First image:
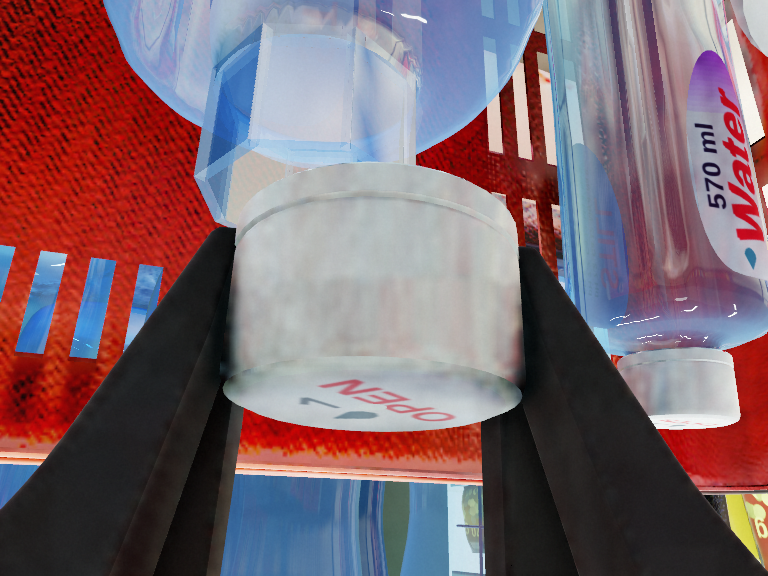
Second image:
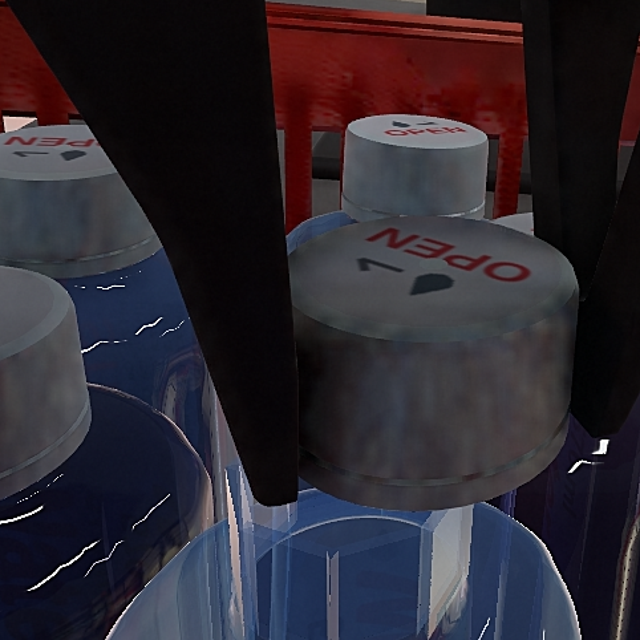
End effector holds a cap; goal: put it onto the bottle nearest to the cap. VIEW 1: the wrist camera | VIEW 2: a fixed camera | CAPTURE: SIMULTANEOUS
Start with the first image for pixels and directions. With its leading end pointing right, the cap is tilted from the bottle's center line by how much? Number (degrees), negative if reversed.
0
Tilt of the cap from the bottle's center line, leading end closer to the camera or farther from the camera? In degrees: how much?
farther, 1 deg
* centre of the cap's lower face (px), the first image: [377, 241]
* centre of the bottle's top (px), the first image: [308, 204]
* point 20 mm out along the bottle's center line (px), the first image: [296, 365]
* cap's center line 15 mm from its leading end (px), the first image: [373, 364]
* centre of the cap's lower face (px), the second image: [428, 418]
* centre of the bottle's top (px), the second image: [353, 468]
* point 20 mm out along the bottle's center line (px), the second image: [354, 312]
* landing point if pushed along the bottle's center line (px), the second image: [426, 452]
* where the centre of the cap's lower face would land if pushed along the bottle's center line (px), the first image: [378, 206]
